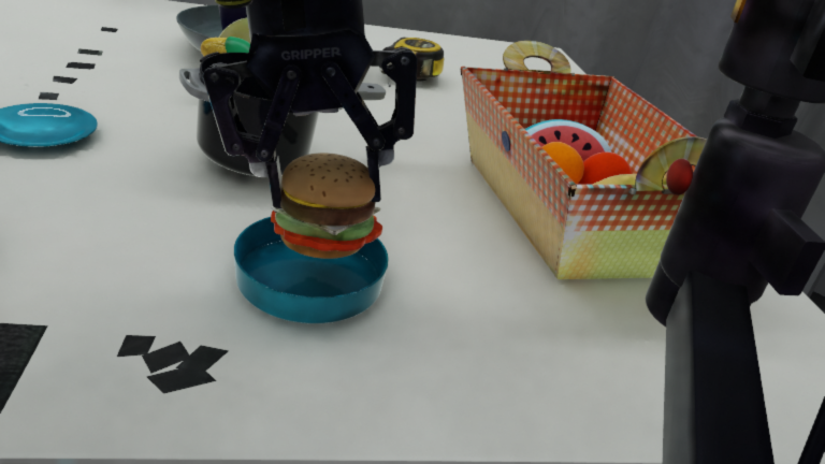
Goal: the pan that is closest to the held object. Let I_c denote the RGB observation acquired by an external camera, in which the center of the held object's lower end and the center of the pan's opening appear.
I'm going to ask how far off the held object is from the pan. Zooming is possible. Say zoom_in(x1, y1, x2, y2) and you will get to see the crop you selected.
zoom_in(170, 100, 460, 390)
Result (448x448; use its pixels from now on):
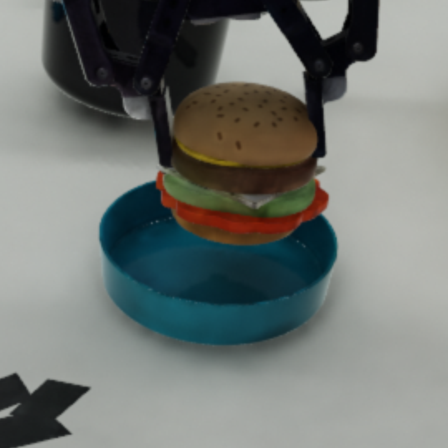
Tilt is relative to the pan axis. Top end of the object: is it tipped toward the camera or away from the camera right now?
away
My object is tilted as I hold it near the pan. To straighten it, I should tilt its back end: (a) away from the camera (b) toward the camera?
b
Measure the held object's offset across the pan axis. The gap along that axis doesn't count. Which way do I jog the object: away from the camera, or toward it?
toward
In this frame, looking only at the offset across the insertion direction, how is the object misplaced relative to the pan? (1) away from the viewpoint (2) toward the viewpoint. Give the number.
1
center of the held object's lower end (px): (235, 217)
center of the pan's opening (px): (220, 234)
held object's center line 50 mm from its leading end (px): (245, 121)
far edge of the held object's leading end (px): (237, 191)
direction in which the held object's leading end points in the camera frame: [-0.15, 0.89, 0.43]
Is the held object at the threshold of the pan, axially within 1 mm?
no
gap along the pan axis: 9 mm
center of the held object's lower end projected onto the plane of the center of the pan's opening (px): (233, 233)
